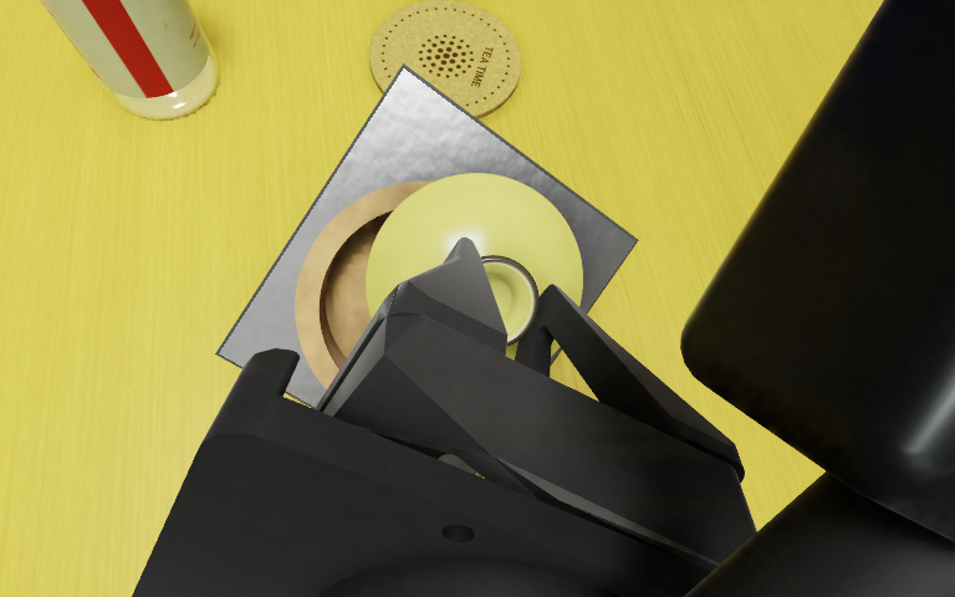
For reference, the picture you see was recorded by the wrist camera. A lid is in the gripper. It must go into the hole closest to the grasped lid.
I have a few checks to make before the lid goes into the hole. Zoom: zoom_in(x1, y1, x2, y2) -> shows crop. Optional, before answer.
zoom_in(270, 0, 810, 540)
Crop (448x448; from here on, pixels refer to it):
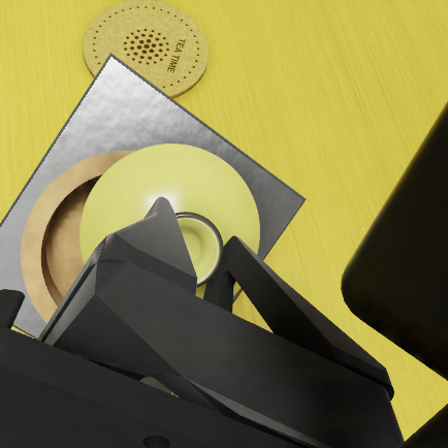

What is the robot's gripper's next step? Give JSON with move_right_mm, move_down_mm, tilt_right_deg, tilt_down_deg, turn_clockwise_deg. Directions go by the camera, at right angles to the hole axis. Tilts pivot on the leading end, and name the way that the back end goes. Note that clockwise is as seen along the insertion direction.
{"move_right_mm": -16.6, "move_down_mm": 11.6, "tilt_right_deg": 0, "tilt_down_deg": 0, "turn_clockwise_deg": 0}
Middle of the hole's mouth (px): (130, 258)
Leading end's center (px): (171, 236)
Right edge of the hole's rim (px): (215, 255)
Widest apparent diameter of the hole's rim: 175 px
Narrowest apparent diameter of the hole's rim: 169 px
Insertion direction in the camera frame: [-0.15, -0.19, 0.97]
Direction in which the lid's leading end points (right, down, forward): [-0.15, -0.19, 0.97]

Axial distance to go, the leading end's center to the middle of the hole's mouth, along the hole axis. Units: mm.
Can't tell exactly from nearly end-on: probably 4 to 26 mm. A look from the side would settle it.
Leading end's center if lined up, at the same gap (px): (132, 264)
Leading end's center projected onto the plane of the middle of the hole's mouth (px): (167, 231)
